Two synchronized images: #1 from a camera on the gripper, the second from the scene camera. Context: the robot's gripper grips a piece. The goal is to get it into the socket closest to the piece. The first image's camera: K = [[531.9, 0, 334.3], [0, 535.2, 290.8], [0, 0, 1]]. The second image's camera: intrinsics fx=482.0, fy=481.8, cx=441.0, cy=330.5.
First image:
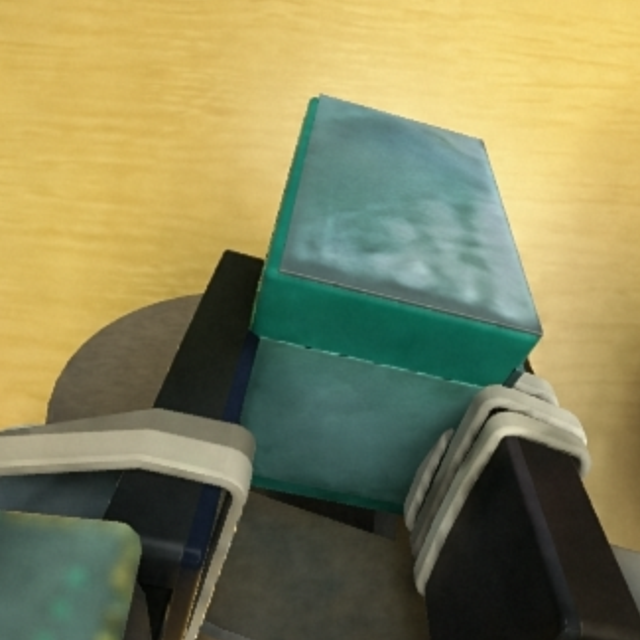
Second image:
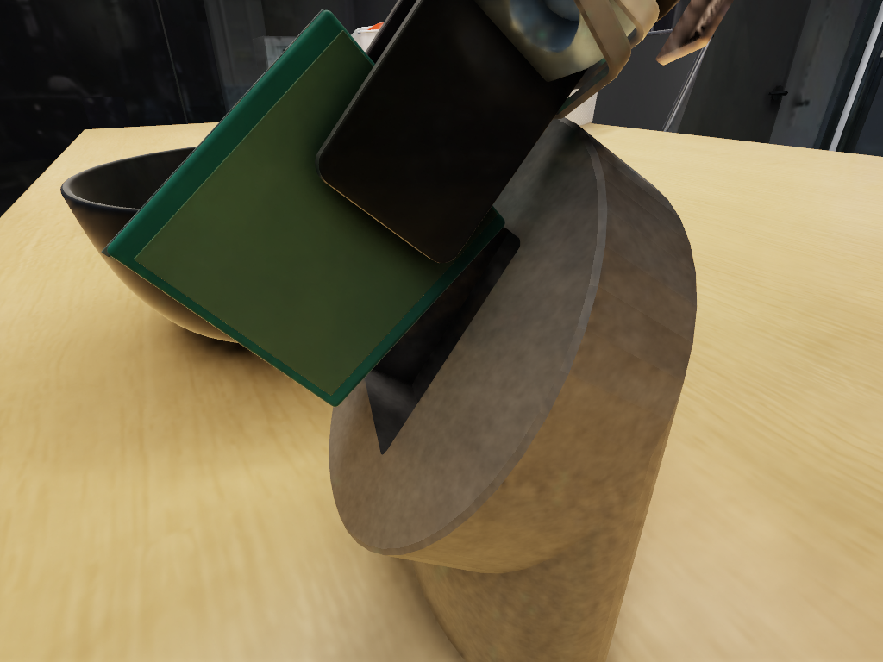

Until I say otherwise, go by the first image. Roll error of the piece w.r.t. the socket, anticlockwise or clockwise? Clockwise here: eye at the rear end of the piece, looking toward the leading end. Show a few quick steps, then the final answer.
Across its leading end, its midline runs from [246, 366] to [405, 401]
Matched to the socket, that would run from [250, 356] to [404, 412]
So it's rolled about 9° anticlockwise
Answer: anticlockwise
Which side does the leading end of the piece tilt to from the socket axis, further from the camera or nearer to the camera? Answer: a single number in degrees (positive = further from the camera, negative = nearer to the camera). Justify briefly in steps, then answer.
If it were straight, the piece would be seen about 56° from end-on
It's seen about 40° from end-on
Its rear end leans 56 - 40 = 16° nearer to the camera, so its leading end points further from the camera
Answer: 16
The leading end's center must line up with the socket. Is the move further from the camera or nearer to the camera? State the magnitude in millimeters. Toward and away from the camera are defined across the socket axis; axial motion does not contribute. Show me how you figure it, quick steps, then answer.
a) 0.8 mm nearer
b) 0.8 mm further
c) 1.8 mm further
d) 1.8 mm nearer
The first image: leading end at [327, 384], socket at [316, 408]
The second image: leading end at [400, 294], socket at [425, 316]
Let g be the gap along the axis, d the offset away from the first image's camera, and s the offset to the right in the first image
s ≈ 0.4 mm
In the first image it looks 4.1 mm out along the axis: 0.8 g + 0.6 d = 4.1
In the second image it looks -1.8 mm across the axis (down is positive): 0.95 d - 0.32 s = -1.8
Solving: g = 6.4 mm, d = -1.8 mm
Answer: c
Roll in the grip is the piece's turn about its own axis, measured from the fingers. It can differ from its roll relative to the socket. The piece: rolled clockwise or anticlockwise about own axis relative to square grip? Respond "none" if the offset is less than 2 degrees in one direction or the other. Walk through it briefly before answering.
Across its leading end, its midline runs from [246, 366] to [405, 401]
Square in the fingers, that would run from [246, 365] to [405, 402]
So it's rolled about 1° anticlockwise
Answer: none
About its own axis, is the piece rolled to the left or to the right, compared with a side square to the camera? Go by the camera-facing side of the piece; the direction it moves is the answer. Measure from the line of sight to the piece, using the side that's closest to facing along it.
right
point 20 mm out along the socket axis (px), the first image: [351, 305]
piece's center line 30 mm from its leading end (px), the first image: [385, 237]
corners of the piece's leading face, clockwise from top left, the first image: [267, 284], [402, 316], [409, 521], [217, 484]
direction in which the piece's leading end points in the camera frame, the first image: [-0.25, 0.72, 0.65]
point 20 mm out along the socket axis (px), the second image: [325, 271]
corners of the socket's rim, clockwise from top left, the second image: [463, 195], [524, 240], [381, 458], [361, 366]
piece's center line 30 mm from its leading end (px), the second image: [261, 167]
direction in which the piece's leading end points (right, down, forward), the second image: [0.65, 0.59, 0.48]
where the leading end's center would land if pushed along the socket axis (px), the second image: [430, 308]
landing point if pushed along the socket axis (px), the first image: [317, 415]
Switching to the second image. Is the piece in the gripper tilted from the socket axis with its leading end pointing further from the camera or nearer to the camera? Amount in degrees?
further, 3 degrees
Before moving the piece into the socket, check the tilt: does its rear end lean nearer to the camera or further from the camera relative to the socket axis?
nearer
